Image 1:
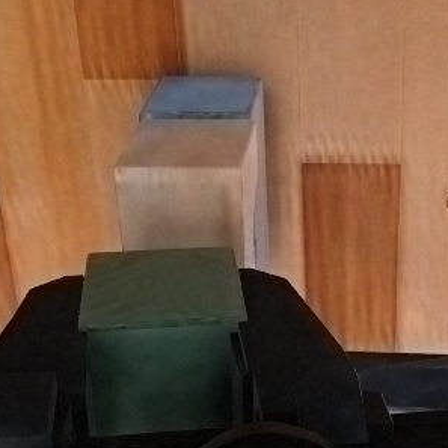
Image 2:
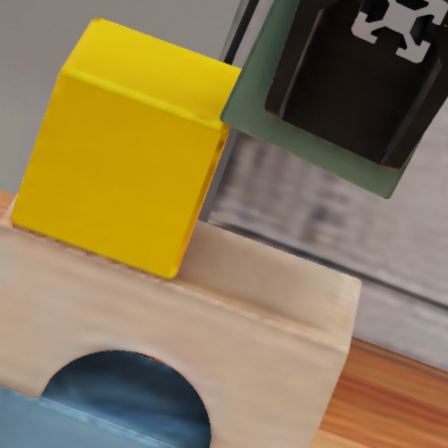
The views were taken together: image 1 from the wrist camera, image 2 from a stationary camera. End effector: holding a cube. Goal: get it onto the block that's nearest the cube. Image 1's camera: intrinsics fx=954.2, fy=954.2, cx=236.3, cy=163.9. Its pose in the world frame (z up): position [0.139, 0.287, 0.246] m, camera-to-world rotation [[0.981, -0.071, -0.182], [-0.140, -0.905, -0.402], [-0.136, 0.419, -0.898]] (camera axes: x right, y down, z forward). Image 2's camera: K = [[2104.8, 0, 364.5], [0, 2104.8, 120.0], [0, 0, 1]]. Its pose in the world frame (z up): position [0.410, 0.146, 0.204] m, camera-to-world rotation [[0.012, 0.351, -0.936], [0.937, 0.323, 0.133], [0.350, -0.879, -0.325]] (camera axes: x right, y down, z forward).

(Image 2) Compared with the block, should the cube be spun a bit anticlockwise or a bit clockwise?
anticlockwise
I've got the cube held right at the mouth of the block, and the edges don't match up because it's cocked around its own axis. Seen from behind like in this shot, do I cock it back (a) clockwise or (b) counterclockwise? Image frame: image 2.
b
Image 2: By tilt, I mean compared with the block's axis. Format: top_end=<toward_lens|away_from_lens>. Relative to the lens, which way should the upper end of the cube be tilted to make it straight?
top_end=away_from_lens
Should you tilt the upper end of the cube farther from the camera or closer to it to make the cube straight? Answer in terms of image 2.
farther
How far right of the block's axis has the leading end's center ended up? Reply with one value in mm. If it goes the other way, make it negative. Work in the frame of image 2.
-2.0
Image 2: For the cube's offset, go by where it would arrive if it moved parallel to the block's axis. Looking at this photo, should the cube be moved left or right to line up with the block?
It should be moved right.
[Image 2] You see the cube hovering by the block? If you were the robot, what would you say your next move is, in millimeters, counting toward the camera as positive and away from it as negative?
-2.5 mm
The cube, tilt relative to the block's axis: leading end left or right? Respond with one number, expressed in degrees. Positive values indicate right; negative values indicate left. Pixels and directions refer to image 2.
-4
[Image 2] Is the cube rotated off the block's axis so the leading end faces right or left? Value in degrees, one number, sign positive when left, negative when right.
4
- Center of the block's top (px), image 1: [180, 230]
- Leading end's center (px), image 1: [163, 315]
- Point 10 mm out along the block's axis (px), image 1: [172, 252]
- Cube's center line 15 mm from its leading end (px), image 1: [165, 356]
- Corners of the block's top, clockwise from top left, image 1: [110, 166], [241, 168], [247, 291], [124, 287]
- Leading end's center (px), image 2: [321, 118]
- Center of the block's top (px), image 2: [271, 280]
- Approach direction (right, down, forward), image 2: [-0.35, 0.88, 0.33]
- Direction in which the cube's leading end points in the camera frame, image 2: [-0.39, 0.76, 0.53]
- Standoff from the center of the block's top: 31.4 mm
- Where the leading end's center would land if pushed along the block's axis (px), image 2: [257, 282]
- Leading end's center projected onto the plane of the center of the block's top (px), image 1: [191, 238]
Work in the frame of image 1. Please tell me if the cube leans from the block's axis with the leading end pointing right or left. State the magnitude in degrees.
11 degrees left
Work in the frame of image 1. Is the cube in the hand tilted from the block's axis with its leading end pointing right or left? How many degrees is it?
11 degrees left
